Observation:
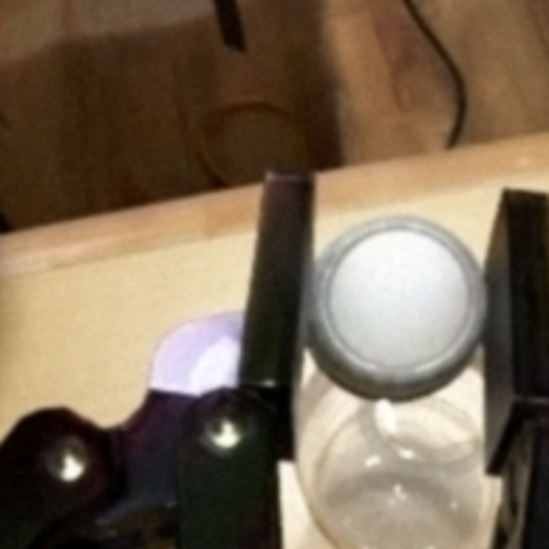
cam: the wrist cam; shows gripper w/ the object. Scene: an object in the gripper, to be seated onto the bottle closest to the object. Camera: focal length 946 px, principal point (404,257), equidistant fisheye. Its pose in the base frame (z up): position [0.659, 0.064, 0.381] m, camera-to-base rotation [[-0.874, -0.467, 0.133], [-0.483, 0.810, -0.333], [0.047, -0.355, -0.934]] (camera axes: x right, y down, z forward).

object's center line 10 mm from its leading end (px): (398,300)
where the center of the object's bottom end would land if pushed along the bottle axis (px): (387,366)
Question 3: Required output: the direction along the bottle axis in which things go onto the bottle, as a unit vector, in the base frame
[0.00, 0.00, -1.00]
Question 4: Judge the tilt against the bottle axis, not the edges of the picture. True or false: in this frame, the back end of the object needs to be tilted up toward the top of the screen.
True
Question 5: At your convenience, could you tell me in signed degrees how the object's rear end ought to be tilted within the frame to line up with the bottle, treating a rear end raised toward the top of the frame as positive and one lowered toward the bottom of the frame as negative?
+8°
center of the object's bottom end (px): (394,310)
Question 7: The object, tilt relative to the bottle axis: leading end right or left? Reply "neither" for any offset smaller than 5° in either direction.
neither
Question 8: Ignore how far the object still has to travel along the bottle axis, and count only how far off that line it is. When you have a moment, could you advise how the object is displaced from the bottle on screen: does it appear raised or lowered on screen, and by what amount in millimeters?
Raised, 5.4 mm
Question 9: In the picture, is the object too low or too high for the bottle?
It's too high in the picture.
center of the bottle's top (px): (439,393)
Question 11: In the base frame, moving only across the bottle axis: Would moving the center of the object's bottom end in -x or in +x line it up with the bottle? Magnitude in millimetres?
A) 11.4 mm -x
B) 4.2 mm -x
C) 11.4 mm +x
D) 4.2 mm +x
A
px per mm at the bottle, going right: 5.2
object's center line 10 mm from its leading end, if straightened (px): (396,290)
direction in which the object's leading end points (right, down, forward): [-0.07, 0.21, 0.97]
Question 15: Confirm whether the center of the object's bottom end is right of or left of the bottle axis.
left
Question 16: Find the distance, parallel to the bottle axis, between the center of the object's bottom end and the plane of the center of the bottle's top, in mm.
Unclear from nearly end-on: roughly 19 to 39 mm. A side view would settle it.
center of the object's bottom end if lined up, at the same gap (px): (457,344)
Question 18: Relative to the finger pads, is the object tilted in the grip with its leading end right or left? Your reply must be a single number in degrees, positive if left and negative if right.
0
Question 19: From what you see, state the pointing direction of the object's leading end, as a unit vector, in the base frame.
[0.09, -0.12, -0.99]
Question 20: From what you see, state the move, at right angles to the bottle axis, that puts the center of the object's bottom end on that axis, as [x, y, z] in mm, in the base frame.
[-11.4, -0.2, 0.0]
